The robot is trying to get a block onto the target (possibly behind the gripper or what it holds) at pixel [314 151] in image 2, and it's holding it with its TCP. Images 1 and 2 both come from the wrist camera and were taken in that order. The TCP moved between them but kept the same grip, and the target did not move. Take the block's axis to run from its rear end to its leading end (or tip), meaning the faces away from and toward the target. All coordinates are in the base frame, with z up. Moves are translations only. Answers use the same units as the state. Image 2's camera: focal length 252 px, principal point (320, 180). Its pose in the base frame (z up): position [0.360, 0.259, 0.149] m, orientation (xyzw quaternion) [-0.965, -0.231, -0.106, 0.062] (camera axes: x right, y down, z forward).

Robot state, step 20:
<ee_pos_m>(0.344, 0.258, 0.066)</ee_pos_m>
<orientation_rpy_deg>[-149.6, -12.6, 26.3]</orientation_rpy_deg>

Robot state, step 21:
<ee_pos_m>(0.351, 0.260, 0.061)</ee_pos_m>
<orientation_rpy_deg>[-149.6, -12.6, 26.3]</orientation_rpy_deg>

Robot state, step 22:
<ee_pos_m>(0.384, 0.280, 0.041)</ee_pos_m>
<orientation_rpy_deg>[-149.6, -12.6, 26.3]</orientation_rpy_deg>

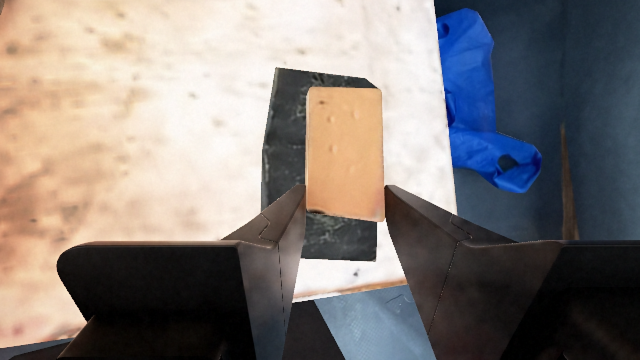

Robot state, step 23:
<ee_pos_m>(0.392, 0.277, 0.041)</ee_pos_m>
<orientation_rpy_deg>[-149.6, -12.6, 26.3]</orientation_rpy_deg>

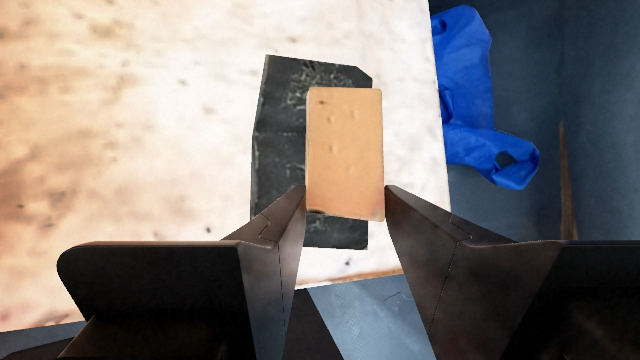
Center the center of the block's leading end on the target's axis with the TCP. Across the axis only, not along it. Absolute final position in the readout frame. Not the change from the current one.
(0.382, 0.277, 0.041)

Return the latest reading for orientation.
[-149.6, -12.6, 26.3]

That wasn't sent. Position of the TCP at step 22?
(0.384, 0.280, 0.041)
